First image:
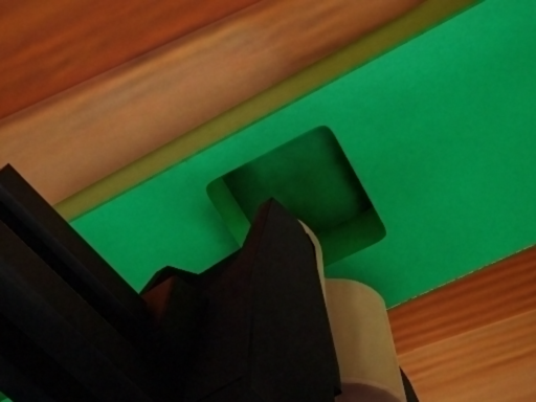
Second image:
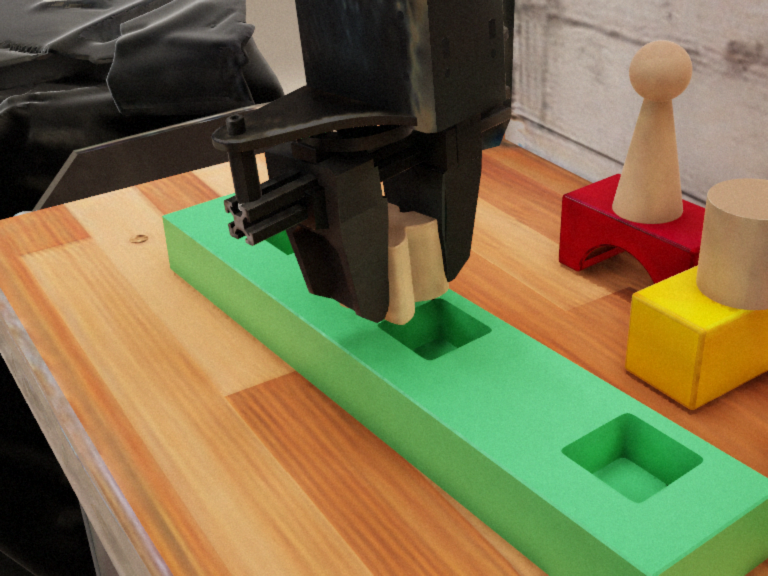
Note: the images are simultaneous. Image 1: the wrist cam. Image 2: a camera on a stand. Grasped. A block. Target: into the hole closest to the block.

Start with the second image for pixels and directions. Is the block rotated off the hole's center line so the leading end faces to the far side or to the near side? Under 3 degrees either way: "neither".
neither

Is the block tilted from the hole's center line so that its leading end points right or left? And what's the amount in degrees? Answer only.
right, 4.2 degrees

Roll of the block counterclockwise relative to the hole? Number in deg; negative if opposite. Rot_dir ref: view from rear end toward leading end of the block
+14.3

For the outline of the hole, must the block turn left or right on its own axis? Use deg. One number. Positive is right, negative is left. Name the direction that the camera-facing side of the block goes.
-14.3
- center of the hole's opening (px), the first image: (297, 211)
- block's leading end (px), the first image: (290, 297)
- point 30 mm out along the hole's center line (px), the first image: (303, 297)
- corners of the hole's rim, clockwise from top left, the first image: (201, 186), (328, 120), (389, 236), (269, 292)
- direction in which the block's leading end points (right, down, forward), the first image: [0.04, -0.45, 0.89]
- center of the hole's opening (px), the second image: (434, 327)
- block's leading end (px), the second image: (395, 297)
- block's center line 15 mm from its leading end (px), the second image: (389, 253)
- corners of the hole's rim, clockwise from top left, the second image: (374, 324), (440, 296), (495, 330), (428, 362)
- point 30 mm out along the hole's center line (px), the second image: (433, 240)
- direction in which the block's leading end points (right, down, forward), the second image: [0.11, 0.87, 0.49]
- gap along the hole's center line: 11 mm
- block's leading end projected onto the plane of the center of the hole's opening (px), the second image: (396, 329)
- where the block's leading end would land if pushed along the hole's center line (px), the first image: (289, 266)
